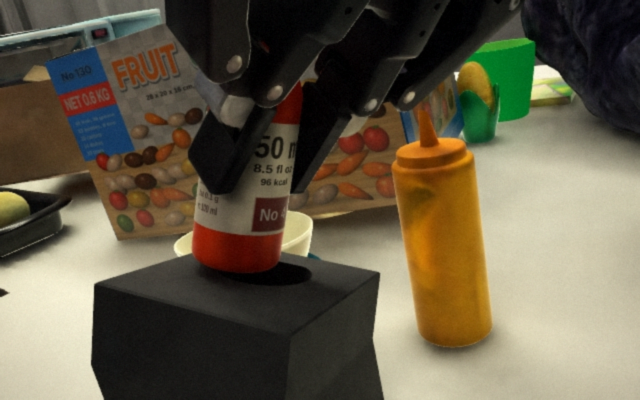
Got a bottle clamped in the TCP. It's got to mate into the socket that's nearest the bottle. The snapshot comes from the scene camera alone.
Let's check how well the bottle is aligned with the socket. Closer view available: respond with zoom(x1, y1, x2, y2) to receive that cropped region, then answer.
zoom(120, 70, 370, 320)
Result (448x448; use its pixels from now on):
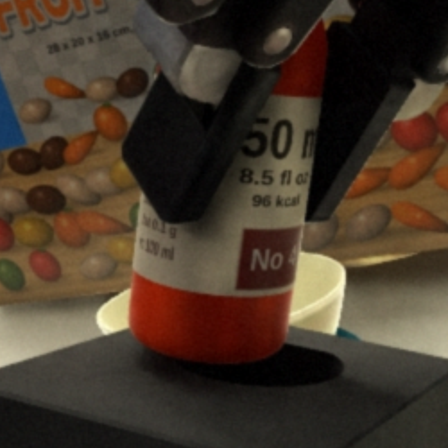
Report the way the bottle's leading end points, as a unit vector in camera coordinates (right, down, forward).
[-0.14, 0.97, 0.19]
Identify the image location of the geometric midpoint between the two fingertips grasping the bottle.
[227, 195]
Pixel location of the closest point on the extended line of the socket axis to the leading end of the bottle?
[260, 345]
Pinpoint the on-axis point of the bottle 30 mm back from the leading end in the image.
[223, 200]
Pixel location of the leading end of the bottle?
[206, 342]
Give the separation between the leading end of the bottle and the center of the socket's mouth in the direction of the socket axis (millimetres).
3.1 mm
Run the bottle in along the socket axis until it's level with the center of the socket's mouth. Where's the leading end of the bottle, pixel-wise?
[205, 356]
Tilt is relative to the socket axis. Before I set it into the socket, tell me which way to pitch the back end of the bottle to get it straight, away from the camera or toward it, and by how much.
Away from the camera by 2°
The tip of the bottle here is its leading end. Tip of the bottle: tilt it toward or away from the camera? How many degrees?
Toward, 2°
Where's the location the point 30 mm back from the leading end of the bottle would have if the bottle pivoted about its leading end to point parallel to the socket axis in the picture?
[217, 198]
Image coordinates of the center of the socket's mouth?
[259, 359]
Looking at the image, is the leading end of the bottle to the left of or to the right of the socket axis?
Left
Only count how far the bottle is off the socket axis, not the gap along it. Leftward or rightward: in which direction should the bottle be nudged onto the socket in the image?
Rightward
